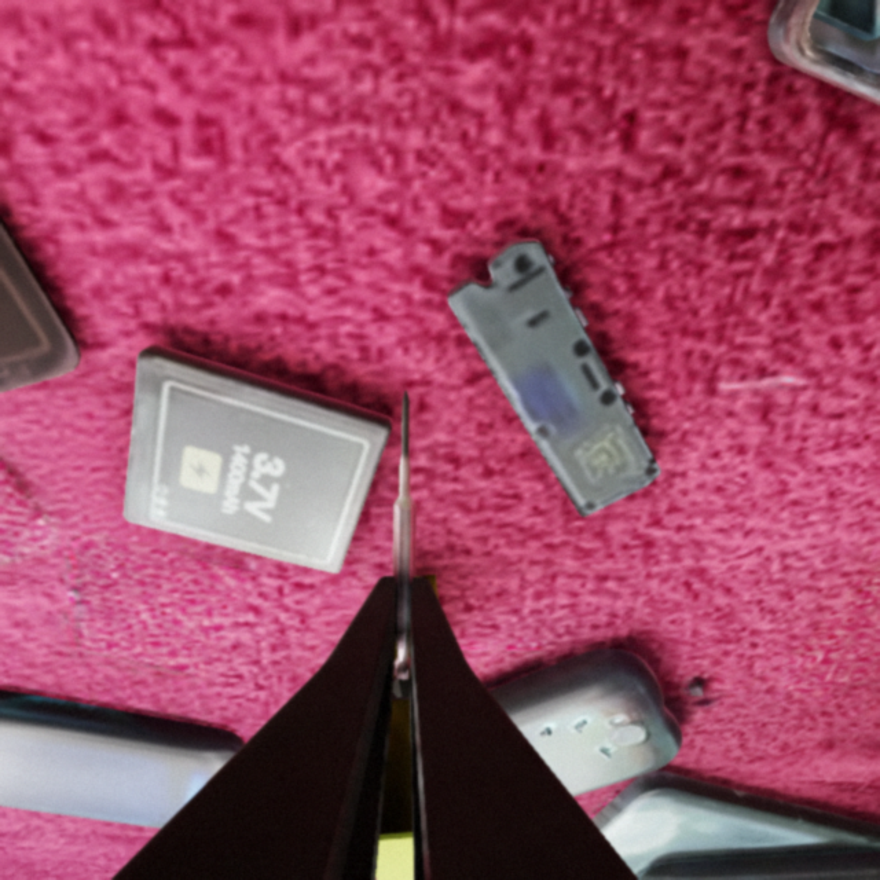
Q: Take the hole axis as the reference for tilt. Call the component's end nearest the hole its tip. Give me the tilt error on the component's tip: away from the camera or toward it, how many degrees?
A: Toward the camera, 13°

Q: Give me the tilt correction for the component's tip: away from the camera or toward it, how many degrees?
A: Away from the camera, 13°

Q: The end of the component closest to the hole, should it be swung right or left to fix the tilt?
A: It should be swung right.

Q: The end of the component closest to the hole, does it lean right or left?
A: It leans left.

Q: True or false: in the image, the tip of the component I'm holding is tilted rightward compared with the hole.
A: False
